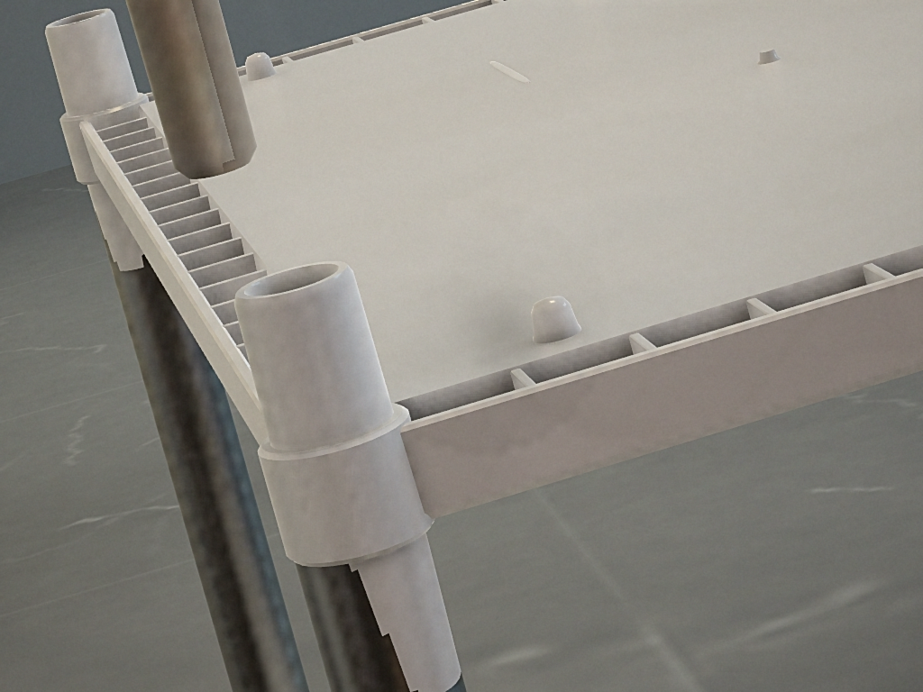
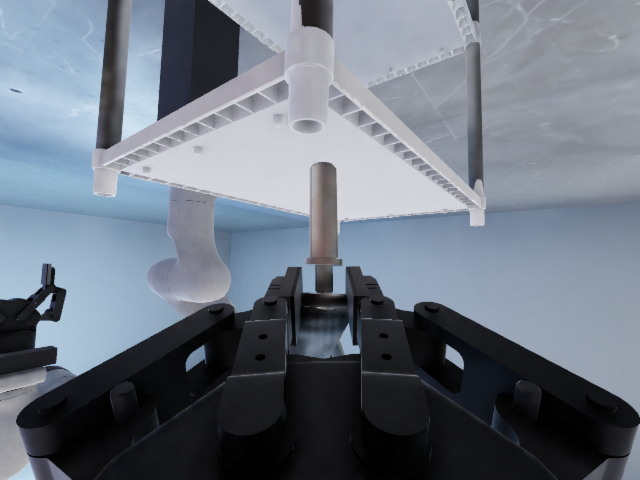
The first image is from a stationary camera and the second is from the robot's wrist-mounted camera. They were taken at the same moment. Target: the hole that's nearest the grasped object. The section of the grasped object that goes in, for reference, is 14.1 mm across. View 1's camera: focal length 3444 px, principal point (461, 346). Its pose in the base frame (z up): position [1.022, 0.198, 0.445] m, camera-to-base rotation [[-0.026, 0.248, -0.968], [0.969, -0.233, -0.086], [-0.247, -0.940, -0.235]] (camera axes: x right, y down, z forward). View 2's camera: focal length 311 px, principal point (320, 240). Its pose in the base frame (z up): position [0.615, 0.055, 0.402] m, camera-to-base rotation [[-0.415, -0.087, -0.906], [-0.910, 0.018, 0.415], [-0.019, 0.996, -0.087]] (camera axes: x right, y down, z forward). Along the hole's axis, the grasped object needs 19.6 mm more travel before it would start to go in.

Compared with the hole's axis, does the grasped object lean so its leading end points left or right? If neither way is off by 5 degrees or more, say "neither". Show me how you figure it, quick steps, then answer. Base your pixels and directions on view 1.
Leading end at (218, 170)
20 mm back along its center line: (188, 51)
If it were straight, that would be at (186, 52)
The difference has a component of 2.3 px right
At about 6.21 px/mm, that's 2.3 / 6.21 = 0.4 mm
Its back end leans asin(0.4 / 20) = 1° that way, so its leading end points left
So: neither
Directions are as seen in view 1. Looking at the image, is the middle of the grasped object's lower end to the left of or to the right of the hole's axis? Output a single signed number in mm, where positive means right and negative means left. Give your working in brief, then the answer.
Leading end at (218, 170), hole at (291, 279)
Gap along the axis ≈ 19.6 mm
Pushed straight in, it lands at (250, 285)
Its miss has a component of 41.0 px left
Scale that way ≈ 6.14 px/mm
Offset = 41.0 / 6.14 = 6.7 mm
So: -6.7
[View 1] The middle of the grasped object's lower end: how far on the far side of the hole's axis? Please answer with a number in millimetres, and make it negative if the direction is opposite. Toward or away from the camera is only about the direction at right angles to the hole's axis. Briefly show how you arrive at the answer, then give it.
View 1: leading end at (218, 170), hole at (291, 279)
View 2: leading end at (322, 164), hole at (307, 127)
Let g be the gap along the axis, d the offset away from view 1's camera, and s the offset to the right in view 1
s ≈ -6.7 mm
In view 1 it looks 20.2 mm out along the axis: 0.98 g + 0.2 d = 20.2
In view 2 it looks 8.1 mm across the axis (right is positive): 0.58 d - 0.82 s = 8.1
Solving: g = 19.7 mm, d = 4.5 mm
So: 4.5
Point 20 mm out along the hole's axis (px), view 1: (259, 162)
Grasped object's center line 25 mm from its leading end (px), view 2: (321, 213)
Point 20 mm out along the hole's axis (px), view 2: (307, 164)
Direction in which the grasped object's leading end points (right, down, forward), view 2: [0.02, -1.00, 0.06]
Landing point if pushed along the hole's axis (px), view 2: (323, 127)
